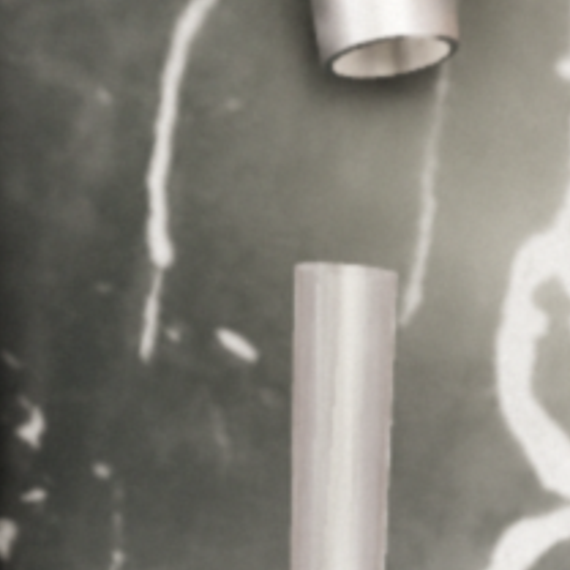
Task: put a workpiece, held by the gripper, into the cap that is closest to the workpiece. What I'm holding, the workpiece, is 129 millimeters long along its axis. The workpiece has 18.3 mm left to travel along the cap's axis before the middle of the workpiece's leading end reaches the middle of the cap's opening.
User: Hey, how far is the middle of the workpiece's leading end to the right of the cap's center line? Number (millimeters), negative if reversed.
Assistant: -8
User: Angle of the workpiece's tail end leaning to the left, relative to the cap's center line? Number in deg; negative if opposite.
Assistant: 12
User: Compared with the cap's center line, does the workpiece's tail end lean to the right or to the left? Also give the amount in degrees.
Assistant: 12° left
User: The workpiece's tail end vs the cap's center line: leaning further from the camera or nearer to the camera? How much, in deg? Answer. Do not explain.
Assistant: 0°
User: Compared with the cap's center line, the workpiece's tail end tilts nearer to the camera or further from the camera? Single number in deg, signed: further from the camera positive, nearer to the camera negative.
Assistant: 0
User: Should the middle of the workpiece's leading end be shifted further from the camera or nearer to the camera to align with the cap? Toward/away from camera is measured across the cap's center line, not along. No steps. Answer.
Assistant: Further
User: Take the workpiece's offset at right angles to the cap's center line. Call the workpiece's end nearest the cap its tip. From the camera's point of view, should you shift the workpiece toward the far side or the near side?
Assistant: The far side
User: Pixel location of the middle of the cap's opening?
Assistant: (391, 58)
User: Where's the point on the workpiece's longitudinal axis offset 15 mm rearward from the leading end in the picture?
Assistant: (341, 423)
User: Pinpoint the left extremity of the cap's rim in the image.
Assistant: (331, 67)
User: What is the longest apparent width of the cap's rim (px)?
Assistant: 118
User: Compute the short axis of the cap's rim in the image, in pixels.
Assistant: 33
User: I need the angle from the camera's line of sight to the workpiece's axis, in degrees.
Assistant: 84
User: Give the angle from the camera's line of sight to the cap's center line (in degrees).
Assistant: 77
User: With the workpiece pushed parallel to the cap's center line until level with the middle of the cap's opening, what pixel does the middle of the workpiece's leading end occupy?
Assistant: (312, 64)
